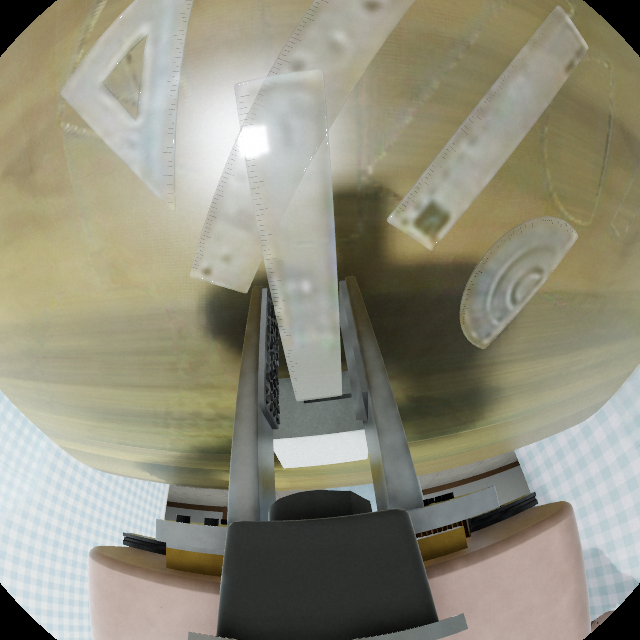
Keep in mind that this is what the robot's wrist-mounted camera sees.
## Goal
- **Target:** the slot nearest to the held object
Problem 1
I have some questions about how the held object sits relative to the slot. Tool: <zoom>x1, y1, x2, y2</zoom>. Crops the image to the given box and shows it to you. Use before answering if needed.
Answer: <zoom>240, 270, 400, 430</zoom>
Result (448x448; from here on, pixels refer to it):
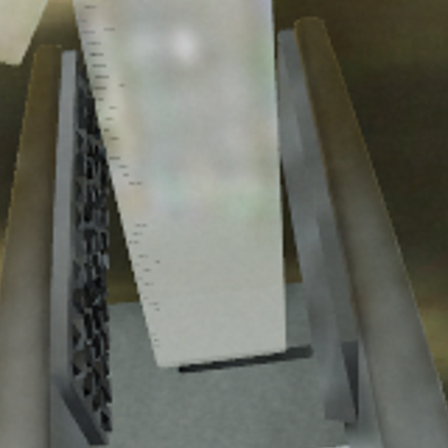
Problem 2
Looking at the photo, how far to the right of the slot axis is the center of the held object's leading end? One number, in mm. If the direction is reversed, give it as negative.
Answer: -5
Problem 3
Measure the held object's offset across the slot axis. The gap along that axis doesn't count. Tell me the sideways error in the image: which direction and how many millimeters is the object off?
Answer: Left, 5 mm
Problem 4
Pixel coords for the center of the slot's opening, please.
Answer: x=245, y=359
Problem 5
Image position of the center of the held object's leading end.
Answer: x=221, y=359
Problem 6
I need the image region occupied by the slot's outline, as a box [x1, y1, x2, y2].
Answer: [177, 344, 314, 373]
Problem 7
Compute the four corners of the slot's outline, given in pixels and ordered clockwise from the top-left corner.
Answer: x=177, y=361, x=311, y=344, x=314, y=357, x=178, y=373
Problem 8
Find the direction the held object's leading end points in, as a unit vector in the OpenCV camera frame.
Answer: [0.08, 0.76, 0.65]
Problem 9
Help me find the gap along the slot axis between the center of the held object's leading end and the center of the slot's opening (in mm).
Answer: 1 mm
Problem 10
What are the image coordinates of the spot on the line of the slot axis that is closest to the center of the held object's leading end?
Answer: x=245, y=356
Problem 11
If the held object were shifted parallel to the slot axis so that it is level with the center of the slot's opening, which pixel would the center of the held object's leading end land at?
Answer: x=222, y=363
